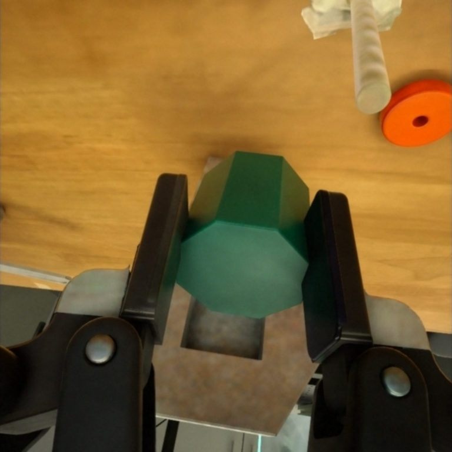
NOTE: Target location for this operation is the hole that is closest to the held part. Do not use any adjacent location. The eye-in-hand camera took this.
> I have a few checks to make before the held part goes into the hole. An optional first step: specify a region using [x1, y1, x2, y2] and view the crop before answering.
[80, 160, 360, 440]
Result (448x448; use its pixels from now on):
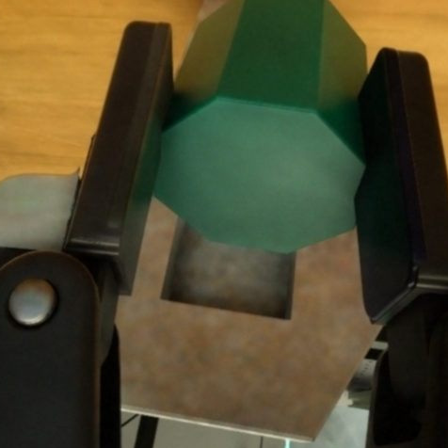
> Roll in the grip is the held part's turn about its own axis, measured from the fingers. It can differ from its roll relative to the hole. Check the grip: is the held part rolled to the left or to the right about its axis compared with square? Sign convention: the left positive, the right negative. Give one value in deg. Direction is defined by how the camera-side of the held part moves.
6
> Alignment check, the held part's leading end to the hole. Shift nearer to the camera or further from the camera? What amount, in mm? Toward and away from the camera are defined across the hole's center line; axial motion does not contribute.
Further, 3.8 mm
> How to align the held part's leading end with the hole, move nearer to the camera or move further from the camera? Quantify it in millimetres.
Further, 3.8 mm
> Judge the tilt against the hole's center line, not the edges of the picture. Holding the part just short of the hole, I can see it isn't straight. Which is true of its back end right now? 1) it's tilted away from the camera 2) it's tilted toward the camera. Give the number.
1
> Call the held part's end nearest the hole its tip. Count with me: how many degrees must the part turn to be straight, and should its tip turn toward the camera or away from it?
17 degrees, away from the camera.
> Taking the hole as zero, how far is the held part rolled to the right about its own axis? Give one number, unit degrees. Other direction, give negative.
-1
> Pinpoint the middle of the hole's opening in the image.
(234, 244)
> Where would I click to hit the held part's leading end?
(259, 177)
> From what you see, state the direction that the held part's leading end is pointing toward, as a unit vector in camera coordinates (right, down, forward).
[-0.05, 0.77, 0.64]
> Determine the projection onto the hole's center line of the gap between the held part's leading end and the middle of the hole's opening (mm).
60.5 mm
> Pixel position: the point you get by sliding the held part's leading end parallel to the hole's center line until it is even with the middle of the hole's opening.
(248, 257)
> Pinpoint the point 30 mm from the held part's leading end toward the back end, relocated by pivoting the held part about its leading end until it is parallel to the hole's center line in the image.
(270, 105)
